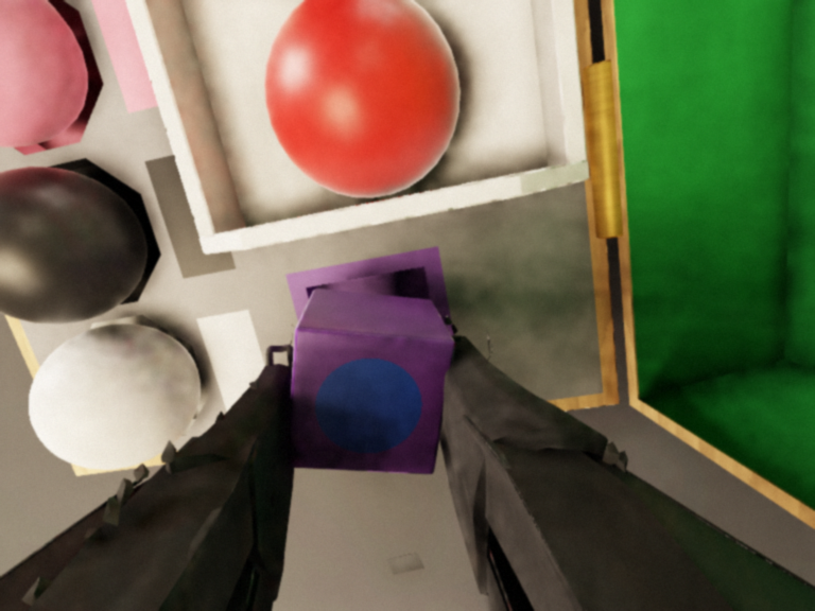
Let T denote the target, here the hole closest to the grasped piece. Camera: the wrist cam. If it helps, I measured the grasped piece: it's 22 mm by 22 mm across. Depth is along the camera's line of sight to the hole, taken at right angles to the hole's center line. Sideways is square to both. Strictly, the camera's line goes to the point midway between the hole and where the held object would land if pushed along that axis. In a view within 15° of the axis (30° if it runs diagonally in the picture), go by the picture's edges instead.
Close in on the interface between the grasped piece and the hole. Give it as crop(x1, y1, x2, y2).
crop(250, 210, 490, 450)
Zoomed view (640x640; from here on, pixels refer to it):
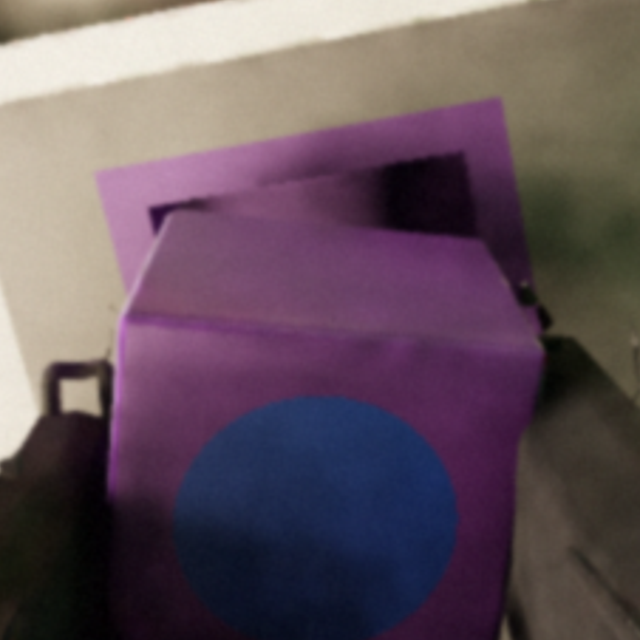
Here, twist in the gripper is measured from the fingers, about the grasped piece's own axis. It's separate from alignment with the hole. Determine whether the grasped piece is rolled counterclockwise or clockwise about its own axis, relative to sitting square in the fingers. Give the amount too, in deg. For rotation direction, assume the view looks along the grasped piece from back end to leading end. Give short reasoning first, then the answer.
Across its leading end, its midline runs from [157, 357] to [466, 384]
Square in the fingers, that would run from [157, 381] to [467, 361]
So it's rolled about 9° clockwise
Answer: 9° clockwise
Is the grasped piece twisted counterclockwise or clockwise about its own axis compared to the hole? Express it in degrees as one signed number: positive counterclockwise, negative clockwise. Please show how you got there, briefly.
Across its leading end, its midline runs from [157, 357] to [466, 384]
Matched to the hole, that would run from [161, 401] to [465, 340]
So it's rolled about 17° clockwise
Answer: -17
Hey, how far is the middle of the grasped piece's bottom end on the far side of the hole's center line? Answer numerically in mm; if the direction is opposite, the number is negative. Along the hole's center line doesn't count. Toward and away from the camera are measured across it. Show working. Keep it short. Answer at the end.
Leading end at [314, 371], hole at [336, 332]
Gap along the axis ≈ 9.6 mm
Pushed straight in, it lands at [333, 327]
Its miss has a component of 4.4 px to the near side
Scale that way ≈ 11.85 px/mm
Offset = 4.4 / 11.85 = 0.4 mm
Answer: -0.4
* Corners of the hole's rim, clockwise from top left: [146, 205], [468, 153], [518, 455], [216, 494]
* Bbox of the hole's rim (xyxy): [146, 153, 518, 494]
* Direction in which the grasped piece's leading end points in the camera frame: [-0.09, -0.28, 0.96]
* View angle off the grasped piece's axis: 22°
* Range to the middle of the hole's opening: 9.2 cm
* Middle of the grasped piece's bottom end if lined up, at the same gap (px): [316, 377]
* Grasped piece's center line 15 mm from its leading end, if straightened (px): [273, 463]
